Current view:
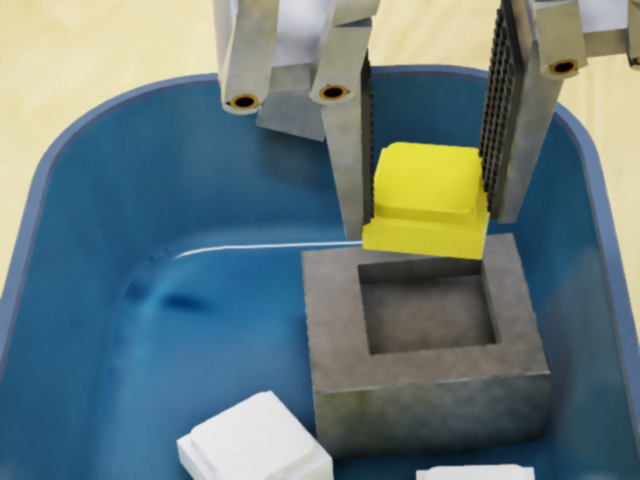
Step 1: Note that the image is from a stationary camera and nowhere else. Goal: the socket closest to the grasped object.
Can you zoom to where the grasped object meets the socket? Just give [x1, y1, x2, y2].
[300, 160, 560, 420]
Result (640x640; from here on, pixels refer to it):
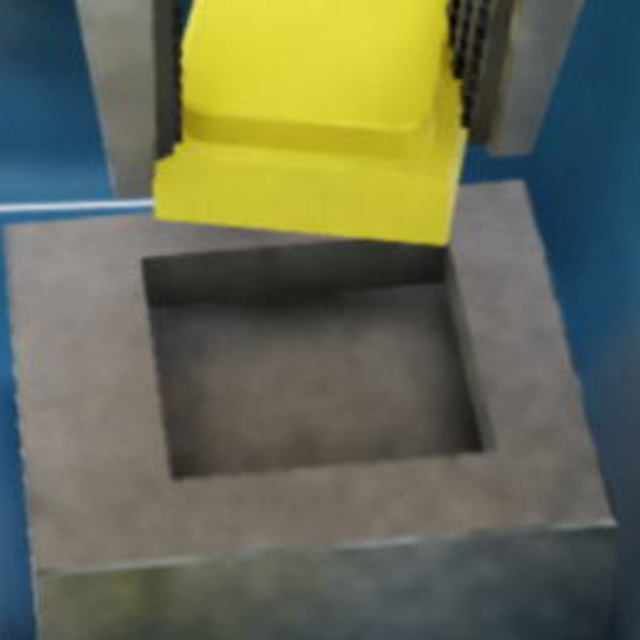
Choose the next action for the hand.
Roll the grasped object 16.3° counterclockwise, as seen from its top. Then slide it straight in.
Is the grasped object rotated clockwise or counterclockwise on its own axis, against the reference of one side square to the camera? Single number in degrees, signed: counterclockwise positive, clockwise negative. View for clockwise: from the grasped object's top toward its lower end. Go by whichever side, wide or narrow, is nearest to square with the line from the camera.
-9.6
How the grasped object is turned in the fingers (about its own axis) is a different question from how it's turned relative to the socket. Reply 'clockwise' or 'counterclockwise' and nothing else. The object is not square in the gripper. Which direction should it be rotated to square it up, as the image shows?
counterclockwise
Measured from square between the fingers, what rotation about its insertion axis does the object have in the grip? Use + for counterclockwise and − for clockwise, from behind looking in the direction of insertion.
-16.7°
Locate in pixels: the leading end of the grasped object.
(321, 137)
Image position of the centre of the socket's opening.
(313, 350)
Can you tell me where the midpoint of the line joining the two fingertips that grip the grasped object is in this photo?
(310, 77)
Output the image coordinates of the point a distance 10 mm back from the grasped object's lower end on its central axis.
(320, 66)
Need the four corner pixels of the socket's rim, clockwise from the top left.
(140, 257), (446, 230), (498, 450), (170, 479)
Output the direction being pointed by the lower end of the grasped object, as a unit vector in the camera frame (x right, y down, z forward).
[0.07, 0.74, 0.67]
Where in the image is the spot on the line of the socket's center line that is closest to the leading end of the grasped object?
(312, 145)
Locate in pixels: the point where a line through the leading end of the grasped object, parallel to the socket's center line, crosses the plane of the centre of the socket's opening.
(321, 342)
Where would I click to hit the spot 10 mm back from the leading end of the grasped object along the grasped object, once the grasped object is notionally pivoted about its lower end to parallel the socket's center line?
(321, 66)
